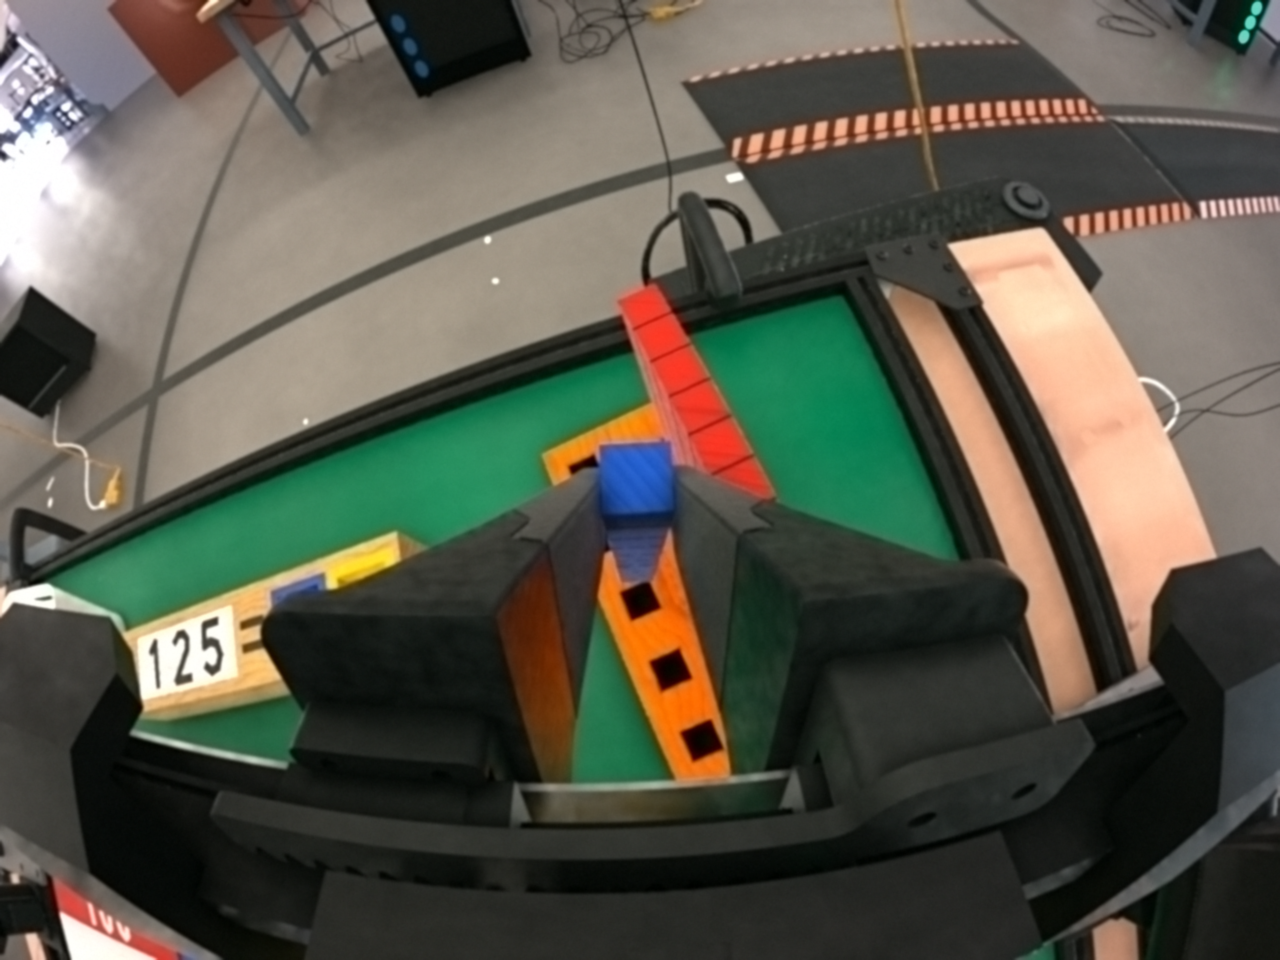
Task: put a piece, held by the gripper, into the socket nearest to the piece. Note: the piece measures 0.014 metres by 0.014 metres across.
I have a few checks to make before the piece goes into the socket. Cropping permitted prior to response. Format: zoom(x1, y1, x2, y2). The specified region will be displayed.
zoom(580, 520, 710, 650)
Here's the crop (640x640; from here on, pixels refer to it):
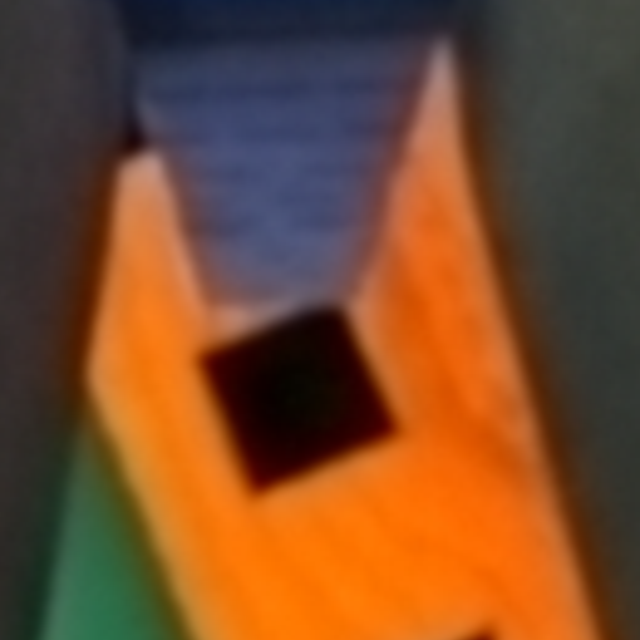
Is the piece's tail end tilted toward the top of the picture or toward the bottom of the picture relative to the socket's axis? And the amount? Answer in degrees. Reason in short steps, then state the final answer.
Leading end at (276, 226)
50 mm back along its center line: (276, 139)
If it were straight, that would be at (148, 80)
The difference has a component of 60.8 px toward the bottom of the picture
At about 14.09 px/mm, that's 60.8 / 14.09 = 4.3 mm
Its tail end leans asin(4.3 / 50) = 5° that way, so its leading end points toward the top of the picture
Answer: 5 degrees down
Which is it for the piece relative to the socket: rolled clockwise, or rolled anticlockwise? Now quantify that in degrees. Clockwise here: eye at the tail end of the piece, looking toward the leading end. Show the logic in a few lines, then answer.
Across its leading end, its midline runs from (194, 230) to (358, 222)
Matched to the socket, that would run from (201, 258) to (351, 194)
So it's rolled about 21° clockwise
Answer: 21 degrees clockwise
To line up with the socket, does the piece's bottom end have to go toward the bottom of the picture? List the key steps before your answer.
Leading end at (276, 226), socket at (295, 392)
Gap along the axis ≈ 32.8 mm
Pushed straight in, it lands at (336, 295)
Its miss has a component of 96.6 px toward the top of the picture
Scale that way ≈ 10.24 px/mm
Offset = 96.6 / 10.24 = 9.4 mm
Answer: yes
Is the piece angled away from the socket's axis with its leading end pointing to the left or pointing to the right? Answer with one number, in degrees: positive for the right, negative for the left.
-10
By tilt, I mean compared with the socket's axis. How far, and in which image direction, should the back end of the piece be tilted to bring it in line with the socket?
10° to the left
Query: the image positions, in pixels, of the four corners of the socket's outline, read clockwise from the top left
(186, 351), (340, 281), (407, 434), (250, 504)
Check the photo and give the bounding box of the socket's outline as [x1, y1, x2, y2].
[186, 281, 407, 504]
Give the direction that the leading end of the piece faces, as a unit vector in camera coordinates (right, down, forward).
[-0.01, 0.26, 0.96]
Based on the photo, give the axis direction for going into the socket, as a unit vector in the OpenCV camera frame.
[0.17, 0.34, 0.92]
